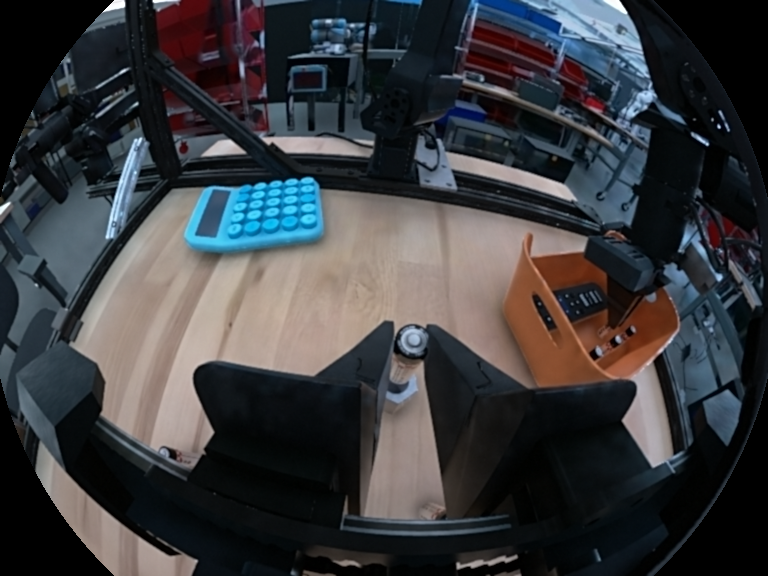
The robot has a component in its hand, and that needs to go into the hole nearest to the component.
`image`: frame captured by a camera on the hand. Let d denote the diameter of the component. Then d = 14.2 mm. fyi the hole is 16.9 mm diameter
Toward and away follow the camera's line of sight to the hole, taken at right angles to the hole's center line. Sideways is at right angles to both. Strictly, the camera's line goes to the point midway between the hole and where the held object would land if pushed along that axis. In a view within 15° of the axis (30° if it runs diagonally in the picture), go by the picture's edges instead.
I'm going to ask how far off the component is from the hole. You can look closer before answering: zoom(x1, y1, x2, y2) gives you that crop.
zoom(330, 300, 450, 420)
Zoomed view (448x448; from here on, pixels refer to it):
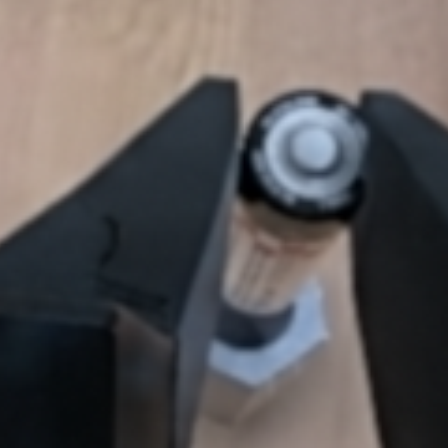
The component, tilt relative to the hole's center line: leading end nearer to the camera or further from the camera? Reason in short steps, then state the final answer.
Leading end at (260, 266)
50 mm back along its center line: (314, 148)
If it were straight, that would be at (337, 98)
The difference has a component of 52.3 px nearer to the camera
At about 8.57 px/mm, that's 52.3 / 8.57 = 6.1 mm
Its rear end leans asin(6.1 / 50) = 7° that way, so its leading end points further from the camera
Answer: further
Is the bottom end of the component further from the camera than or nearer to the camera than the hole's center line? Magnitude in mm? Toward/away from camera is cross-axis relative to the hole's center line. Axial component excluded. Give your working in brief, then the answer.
Leading end at (260, 266), hole at (245, 303)
Gap along the axis ≈ 24.8 mm
Pushed straight in, it lands at (236, 316)
Its miss has a component of 16.1 px nearer to the camera
Scale that way ≈ 5.6 px/mm
Offset = 16.1 / 5.6 = 2.9 mm
Answer: nearer, 2.9 mm
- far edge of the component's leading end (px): (280, 224)
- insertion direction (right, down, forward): [-0.11, 0.61, 0.79]
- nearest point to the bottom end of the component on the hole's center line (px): (270, 251)
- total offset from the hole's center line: 2.9 mm
